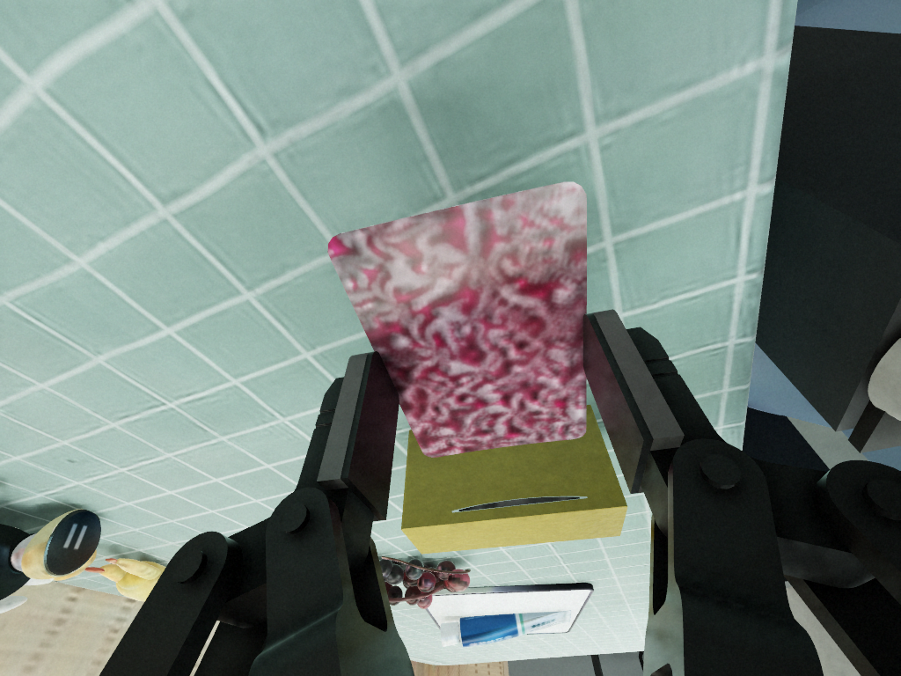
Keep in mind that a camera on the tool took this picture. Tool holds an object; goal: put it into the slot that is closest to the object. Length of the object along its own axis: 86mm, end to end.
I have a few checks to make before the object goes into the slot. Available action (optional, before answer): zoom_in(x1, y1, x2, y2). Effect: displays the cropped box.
zoom_in(250, 186, 740, 676)
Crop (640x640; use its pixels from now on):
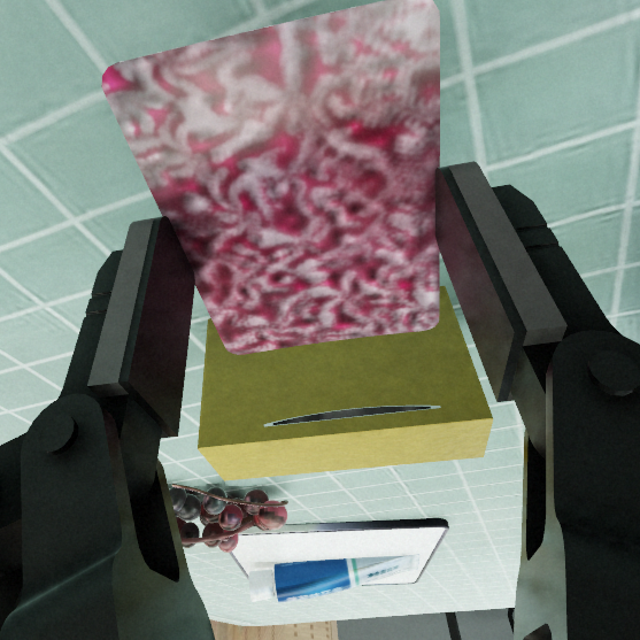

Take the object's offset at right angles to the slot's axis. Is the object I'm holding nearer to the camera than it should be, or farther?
It's nearer than it should be.

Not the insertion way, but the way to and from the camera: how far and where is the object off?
7.6 mm too close to the camera

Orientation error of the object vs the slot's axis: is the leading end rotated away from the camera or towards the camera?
towards
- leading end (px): x=331, y=341
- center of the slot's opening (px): x=349, y=413
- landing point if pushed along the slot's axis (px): x=352, y=434
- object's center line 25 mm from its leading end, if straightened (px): x=318, y=287
